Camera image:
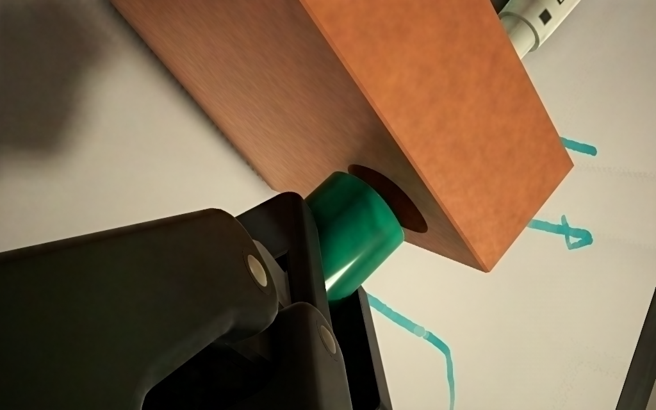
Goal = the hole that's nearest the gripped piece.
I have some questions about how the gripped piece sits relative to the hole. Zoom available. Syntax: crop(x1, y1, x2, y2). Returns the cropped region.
crop(290, 130, 450, 290)
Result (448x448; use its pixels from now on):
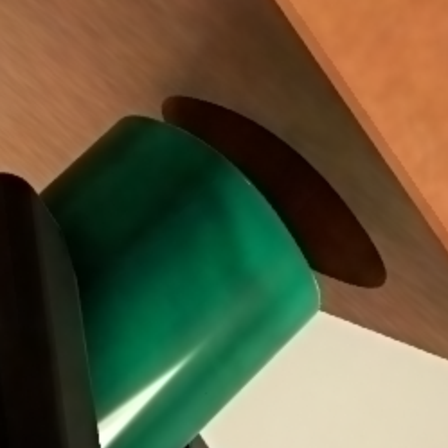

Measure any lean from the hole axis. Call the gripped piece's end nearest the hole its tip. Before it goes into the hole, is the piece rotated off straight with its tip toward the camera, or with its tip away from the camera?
It's rotated with its tip away from the camera.

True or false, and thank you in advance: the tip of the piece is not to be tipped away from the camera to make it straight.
True

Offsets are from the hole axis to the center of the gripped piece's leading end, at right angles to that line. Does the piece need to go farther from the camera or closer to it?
Farther from the camera, by 0.8 mm.
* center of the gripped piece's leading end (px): x=219, y=213
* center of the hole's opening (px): x=271, y=192
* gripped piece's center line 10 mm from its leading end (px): x=120, y=309
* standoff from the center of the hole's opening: 3.9 mm
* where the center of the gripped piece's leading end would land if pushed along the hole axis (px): x=255, y=173
